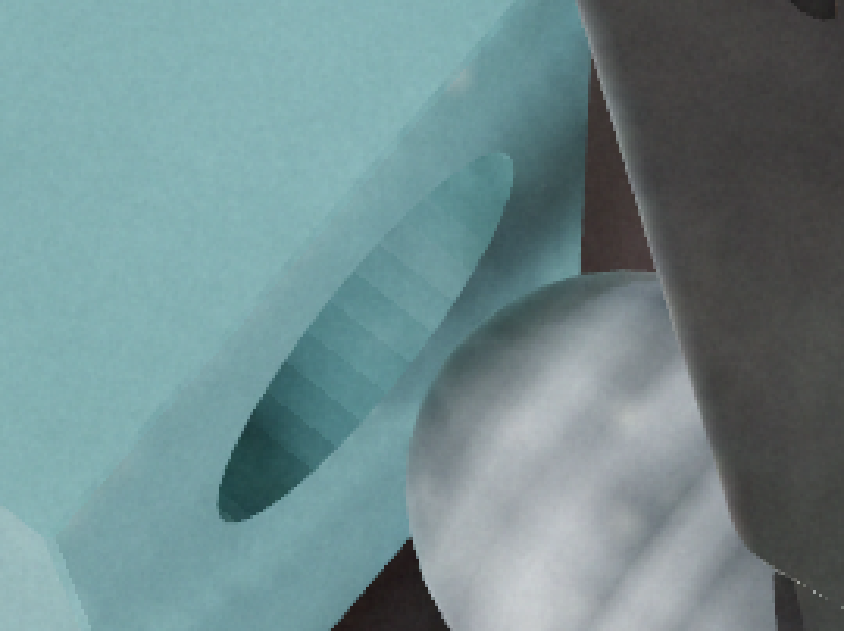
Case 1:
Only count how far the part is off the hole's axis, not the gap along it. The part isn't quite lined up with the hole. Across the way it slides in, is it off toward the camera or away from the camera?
toward
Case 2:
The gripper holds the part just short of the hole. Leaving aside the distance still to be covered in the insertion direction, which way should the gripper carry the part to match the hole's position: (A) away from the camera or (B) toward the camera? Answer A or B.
A
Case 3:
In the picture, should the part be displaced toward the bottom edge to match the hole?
Yes
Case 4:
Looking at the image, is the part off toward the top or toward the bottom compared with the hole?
It's off toward the top of the image.
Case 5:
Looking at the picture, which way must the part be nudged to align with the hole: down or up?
Down
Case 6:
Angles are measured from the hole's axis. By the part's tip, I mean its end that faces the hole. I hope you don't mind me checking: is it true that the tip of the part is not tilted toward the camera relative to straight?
Yes
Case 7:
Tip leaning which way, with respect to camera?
Away from the camera.
